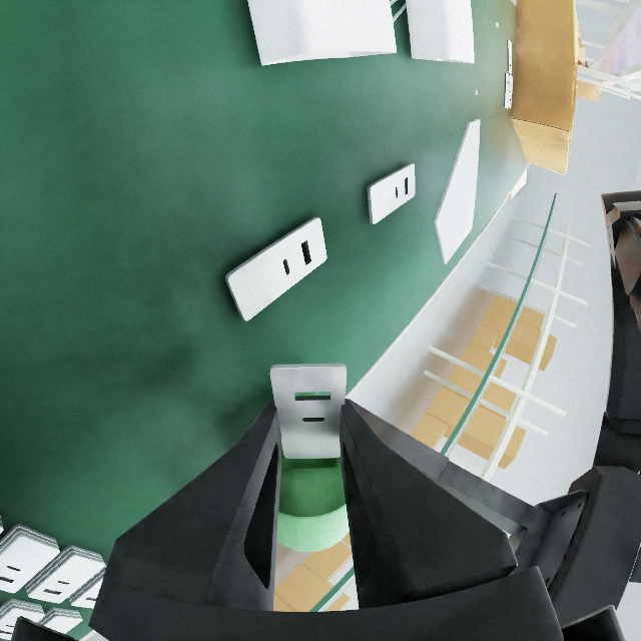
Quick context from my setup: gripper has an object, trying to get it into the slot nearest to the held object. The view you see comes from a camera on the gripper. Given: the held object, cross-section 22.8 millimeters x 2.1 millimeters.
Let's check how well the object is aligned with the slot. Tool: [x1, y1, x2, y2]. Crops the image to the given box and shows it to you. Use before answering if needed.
[240, 350, 420, 530]
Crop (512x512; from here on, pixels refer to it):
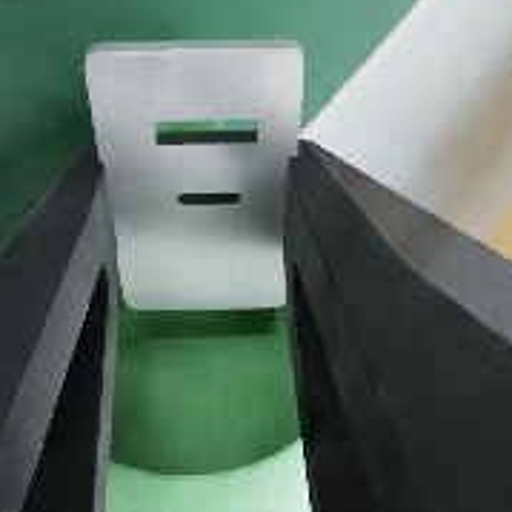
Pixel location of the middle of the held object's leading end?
(206, 303)
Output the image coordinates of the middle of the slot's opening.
(186, 322)
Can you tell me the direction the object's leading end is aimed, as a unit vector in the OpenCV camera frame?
[0.01, 0.82, 0.57]
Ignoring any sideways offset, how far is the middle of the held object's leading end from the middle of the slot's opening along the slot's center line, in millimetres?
3 mm
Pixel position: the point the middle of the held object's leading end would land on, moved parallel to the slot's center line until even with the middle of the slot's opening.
(206, 313)
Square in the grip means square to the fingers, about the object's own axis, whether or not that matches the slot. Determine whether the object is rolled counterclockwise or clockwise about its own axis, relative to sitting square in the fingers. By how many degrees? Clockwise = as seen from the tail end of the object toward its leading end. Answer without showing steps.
0°
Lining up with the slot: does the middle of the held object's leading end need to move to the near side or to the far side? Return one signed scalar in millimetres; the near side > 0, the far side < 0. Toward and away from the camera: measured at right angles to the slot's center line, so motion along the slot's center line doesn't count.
2
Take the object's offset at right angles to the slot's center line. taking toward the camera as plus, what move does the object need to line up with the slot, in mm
+2 mm
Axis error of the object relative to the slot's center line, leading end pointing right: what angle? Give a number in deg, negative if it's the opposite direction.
1
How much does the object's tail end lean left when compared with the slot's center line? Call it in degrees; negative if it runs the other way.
1
